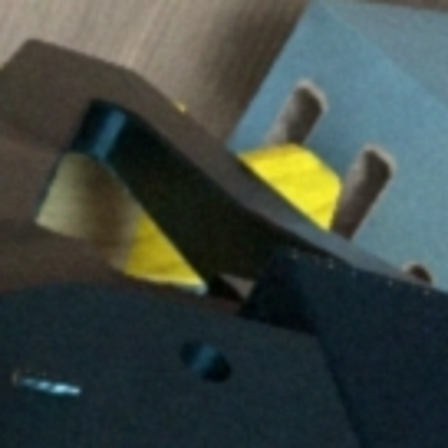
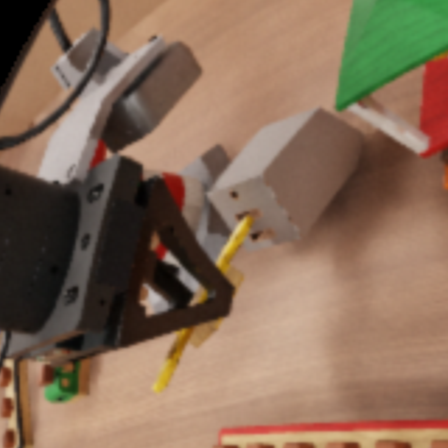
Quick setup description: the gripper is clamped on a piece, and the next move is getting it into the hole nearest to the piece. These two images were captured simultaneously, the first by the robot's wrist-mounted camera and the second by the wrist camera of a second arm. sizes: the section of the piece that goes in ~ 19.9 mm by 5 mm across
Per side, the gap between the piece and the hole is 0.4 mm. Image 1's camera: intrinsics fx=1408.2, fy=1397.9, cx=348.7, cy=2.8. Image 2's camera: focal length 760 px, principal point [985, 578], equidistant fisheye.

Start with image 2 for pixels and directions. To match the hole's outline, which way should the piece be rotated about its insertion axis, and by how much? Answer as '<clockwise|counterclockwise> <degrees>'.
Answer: clockwise 18

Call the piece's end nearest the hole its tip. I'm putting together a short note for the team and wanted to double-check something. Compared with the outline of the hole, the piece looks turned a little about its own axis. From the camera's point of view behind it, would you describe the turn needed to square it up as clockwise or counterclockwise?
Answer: Clockwise

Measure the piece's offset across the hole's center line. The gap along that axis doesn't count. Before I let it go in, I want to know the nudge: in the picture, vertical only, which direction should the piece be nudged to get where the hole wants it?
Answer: Up

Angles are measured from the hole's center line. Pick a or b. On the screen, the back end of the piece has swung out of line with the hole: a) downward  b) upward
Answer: a

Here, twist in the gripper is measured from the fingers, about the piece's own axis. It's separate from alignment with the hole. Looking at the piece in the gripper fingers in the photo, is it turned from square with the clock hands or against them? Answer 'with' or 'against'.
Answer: against

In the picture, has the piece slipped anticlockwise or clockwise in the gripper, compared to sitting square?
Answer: anticlockwise

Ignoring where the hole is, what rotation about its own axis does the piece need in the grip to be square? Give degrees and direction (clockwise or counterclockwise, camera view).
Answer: 18° clockwise
